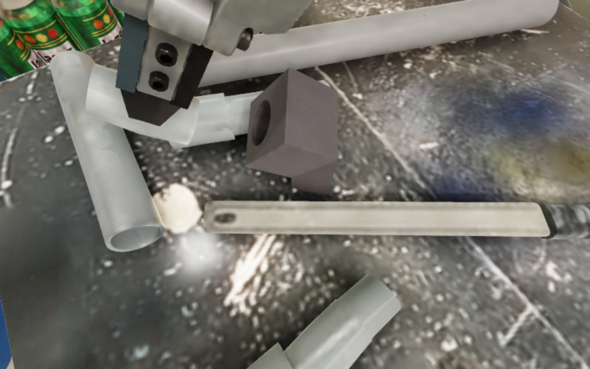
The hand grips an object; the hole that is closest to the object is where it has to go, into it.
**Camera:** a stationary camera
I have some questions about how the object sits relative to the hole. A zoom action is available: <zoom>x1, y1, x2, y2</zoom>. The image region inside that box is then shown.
<zoom>40, 50, 290, 300</zoom>
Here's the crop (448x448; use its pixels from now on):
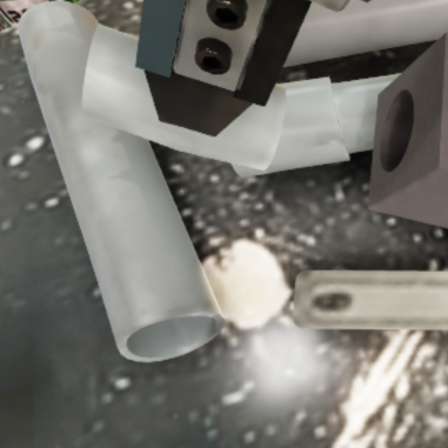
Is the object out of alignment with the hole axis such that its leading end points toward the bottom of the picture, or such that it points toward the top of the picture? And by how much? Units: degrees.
Down, 1°
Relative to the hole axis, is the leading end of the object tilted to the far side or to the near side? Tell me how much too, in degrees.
Far side, 1°
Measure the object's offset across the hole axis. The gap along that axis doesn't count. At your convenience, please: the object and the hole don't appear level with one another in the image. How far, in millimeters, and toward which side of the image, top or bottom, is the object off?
Toward the bottom, 9.1 mm
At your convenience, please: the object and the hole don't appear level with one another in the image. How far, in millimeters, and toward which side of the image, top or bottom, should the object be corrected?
Toward the top, 9.1 mm
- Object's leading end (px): (273, 128)
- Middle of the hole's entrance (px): (396, 130)
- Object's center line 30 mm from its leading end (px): (130, 82)
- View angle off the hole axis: 66°
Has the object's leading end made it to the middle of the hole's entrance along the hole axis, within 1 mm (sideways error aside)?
No
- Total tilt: 2°
